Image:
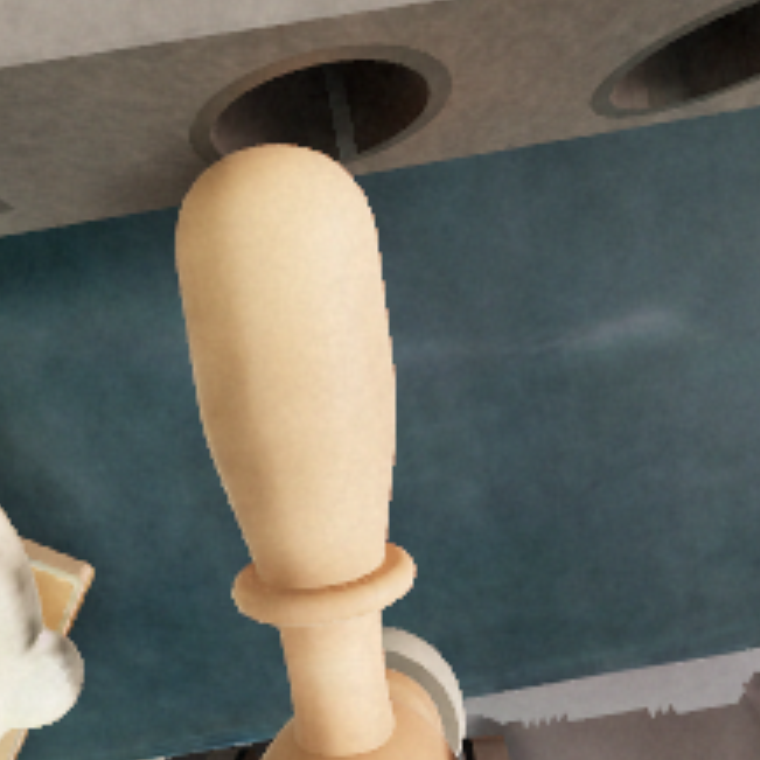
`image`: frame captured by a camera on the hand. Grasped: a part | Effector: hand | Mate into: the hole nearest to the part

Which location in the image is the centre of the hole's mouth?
(320, 123)

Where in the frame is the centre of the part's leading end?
(264, 156)

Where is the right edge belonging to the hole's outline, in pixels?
(428, 100)

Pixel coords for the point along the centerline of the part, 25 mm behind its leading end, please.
(287, 323)

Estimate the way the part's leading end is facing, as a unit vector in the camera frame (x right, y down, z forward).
[-0.14, -0.99, -0.04]

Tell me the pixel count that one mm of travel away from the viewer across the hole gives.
3.1

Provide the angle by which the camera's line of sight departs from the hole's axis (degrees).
67°

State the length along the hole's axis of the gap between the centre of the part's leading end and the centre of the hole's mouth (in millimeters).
0.8 mm

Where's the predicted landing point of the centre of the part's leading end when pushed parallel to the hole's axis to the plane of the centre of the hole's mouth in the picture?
(263, 151)

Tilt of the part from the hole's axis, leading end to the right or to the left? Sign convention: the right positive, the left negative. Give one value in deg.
3

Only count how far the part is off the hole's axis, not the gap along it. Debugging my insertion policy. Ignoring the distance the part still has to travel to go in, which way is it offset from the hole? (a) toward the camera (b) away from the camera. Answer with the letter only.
b

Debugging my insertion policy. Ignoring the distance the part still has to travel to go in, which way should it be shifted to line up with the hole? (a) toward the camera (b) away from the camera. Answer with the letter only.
a

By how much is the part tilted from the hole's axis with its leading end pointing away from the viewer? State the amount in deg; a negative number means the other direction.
0

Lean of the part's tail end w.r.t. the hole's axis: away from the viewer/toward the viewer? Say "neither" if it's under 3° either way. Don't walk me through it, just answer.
neither

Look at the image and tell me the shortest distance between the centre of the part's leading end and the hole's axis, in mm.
10.2 mm
